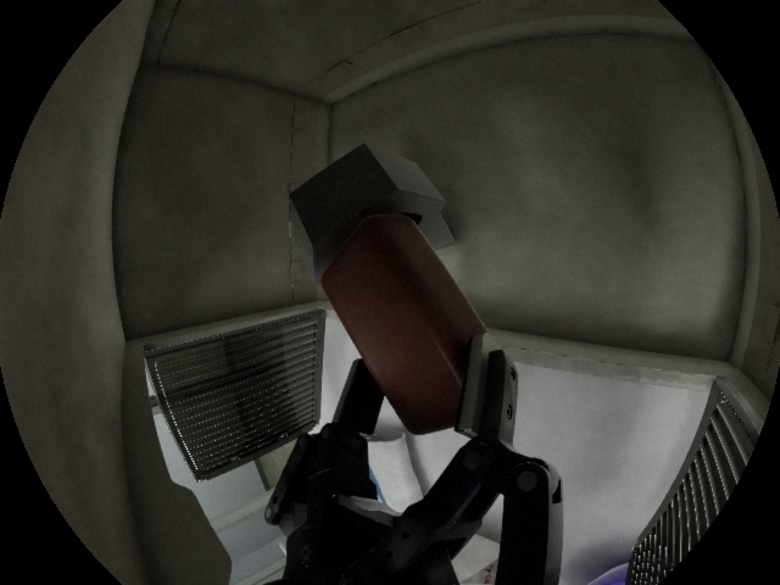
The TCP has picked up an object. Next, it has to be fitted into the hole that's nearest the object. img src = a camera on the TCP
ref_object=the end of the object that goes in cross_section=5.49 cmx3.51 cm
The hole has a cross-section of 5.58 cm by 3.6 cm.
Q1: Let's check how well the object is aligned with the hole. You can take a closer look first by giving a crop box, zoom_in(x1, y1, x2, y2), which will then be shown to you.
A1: zoom_in(140, 120, 490, 470)
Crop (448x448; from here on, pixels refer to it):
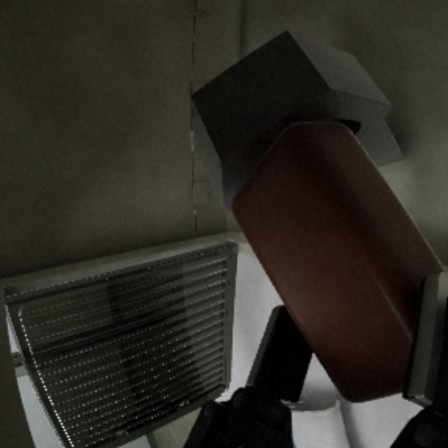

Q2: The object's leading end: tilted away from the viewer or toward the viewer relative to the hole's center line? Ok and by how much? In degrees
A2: 2° toward

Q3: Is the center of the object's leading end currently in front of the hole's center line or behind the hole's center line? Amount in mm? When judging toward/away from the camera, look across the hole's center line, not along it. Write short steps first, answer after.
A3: Leading end at (280,159), hole at (306,159)
Gap along the axis ≈ 2.8 mm
Pushed straight in, it lands at (277,154)
Its miss has a component of 18.4 px toward the viewer
Scale that way ≈ 0.96 px/mm
Offset = 18.4 / 0.96 = 19.2 mm
Answer: 19.2 mm in front

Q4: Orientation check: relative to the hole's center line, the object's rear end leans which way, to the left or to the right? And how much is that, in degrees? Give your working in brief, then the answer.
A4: Leading end at (280,159)
50 mm back along its center line: (347,265)
If it were straight, that would be at (342,268)
The difference has a component of 5.3 px to the right
At about 2.7 px/mm, that's 5.3 / 2.7 = 2.0 mm
Its rear end leans asin(2.0 / 50) = 2° that way, so its leading end points to the left
Answer: 2° right

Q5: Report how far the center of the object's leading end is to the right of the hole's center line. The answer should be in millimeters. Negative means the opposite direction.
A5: -9.5

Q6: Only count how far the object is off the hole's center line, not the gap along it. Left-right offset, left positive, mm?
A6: 9.5 mm

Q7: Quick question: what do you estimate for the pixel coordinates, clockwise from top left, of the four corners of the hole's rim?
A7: (318,115), (368,122), (297,190), (245,196)

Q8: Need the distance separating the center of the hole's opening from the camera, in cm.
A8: 16.1 cm

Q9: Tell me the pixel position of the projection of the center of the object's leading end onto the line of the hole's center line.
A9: (308,164)
